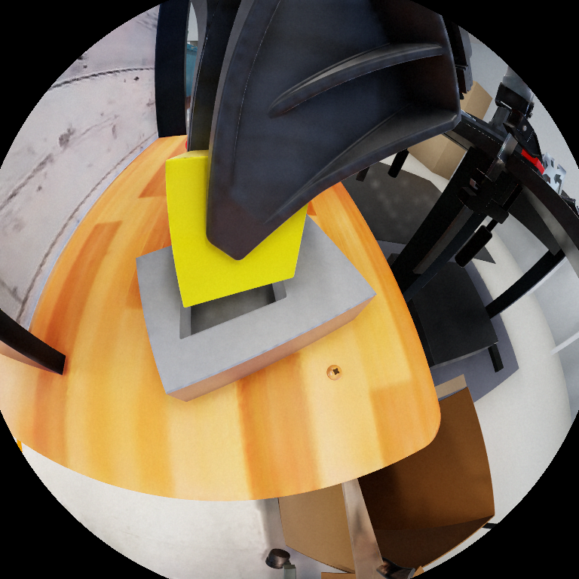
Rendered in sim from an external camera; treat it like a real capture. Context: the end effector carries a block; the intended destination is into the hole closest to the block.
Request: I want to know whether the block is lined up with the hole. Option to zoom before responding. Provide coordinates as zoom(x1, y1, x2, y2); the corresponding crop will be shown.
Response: zoom(150, 180, 390, 420)
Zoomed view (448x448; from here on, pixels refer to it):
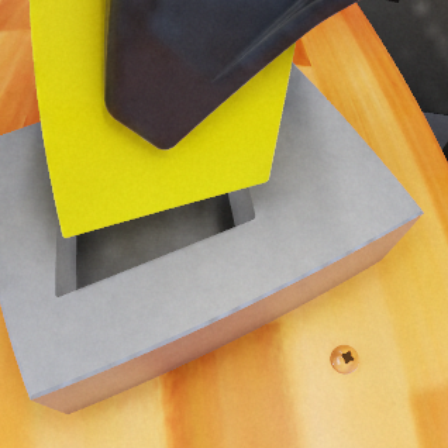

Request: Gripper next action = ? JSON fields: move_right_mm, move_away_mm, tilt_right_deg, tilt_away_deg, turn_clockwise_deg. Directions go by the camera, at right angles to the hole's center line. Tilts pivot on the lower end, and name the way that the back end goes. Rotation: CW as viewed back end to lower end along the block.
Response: {"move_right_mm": -3.2, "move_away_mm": -1.3, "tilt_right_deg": -1, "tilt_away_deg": -16, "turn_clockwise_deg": 0}
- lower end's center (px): (169,161)
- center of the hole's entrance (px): (153,187)
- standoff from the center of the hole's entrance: 6 mm
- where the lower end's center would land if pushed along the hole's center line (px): (168,181)
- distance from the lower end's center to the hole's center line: 3 mm
